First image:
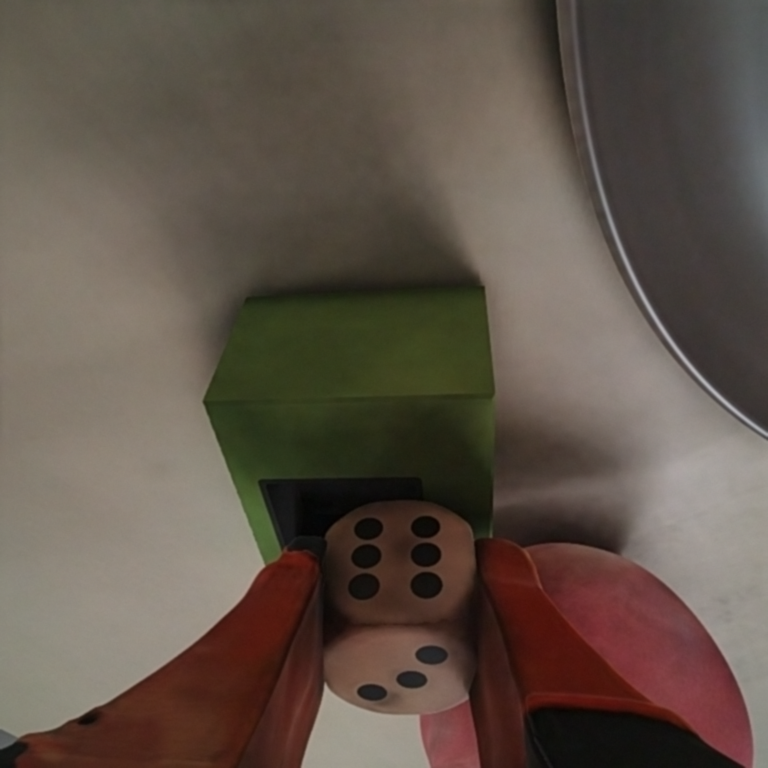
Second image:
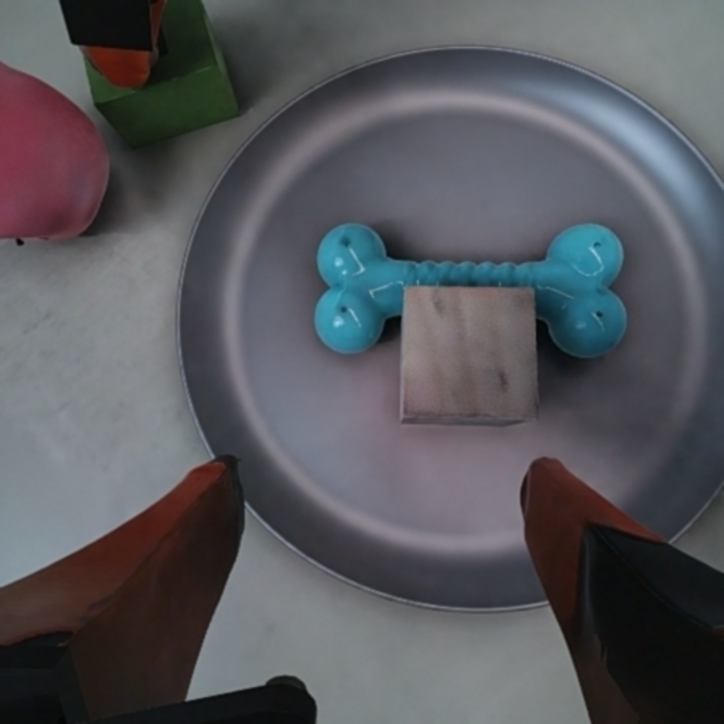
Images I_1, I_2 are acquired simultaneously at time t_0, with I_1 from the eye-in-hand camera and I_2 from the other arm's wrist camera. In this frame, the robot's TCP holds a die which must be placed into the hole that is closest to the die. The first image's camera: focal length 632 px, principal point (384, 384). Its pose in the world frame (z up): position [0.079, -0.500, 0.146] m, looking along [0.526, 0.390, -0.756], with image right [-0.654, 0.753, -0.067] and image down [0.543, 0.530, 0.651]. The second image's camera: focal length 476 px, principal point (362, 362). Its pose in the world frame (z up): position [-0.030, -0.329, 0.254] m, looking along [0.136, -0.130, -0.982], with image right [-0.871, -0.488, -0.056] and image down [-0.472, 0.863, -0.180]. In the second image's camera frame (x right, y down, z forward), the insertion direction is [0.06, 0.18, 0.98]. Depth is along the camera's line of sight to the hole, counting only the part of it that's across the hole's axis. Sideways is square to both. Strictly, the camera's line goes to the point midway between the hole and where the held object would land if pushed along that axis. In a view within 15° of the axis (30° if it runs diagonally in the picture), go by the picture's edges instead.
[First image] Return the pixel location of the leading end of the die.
(403, 547)
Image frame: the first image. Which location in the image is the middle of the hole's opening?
(349, 530)
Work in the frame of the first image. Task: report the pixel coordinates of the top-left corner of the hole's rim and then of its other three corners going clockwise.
(264, 483), (415, 481), (424, 572), (294, 572)
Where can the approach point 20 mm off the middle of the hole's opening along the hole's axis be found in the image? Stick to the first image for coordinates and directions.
(337, 619)
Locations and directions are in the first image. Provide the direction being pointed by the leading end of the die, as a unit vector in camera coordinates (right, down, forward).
[0.04, -0.58, 0.81]
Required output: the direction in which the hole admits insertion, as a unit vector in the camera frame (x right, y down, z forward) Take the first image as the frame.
[0.07, -0.65, 0.76]
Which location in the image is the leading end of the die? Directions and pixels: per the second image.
(126, 51)
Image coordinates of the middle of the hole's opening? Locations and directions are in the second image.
(127, 37)
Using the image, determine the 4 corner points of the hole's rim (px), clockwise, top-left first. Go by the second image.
(90, 21), (152, 2), (165, 53), (102, 72)
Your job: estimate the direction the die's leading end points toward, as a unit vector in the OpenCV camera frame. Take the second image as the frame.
[-0.03, 0.17, 0.98]
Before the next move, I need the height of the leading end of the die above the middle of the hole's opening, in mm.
3 mm
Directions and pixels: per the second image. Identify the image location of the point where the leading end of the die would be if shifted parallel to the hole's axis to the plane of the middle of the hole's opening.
(130, 57)
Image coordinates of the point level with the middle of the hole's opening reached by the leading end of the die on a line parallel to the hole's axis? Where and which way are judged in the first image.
(404, 533)
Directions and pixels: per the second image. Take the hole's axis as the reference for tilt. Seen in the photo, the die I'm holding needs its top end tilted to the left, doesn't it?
Yes
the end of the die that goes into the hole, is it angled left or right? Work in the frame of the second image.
left
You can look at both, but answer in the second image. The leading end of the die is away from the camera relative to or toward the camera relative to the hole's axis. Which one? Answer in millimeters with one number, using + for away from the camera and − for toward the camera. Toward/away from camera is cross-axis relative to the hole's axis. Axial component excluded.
-11
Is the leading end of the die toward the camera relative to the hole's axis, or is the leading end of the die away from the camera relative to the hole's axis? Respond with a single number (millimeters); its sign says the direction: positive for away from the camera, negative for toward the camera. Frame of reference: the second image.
-11
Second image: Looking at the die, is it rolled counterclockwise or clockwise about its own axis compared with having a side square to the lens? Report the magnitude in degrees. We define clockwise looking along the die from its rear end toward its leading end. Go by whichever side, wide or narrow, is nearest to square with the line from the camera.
Clockwise, 12 degrees
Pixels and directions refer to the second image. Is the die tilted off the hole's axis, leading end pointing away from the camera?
Yes
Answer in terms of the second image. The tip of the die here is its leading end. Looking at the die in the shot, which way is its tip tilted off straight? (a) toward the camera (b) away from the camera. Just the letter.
b
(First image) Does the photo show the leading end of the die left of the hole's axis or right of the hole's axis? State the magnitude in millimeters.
Right, 12 mm
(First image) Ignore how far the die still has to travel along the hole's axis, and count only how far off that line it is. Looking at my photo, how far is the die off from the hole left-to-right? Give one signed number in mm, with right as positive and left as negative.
+12 mm
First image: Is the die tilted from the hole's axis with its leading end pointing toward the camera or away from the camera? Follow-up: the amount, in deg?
Away, 5 degrees
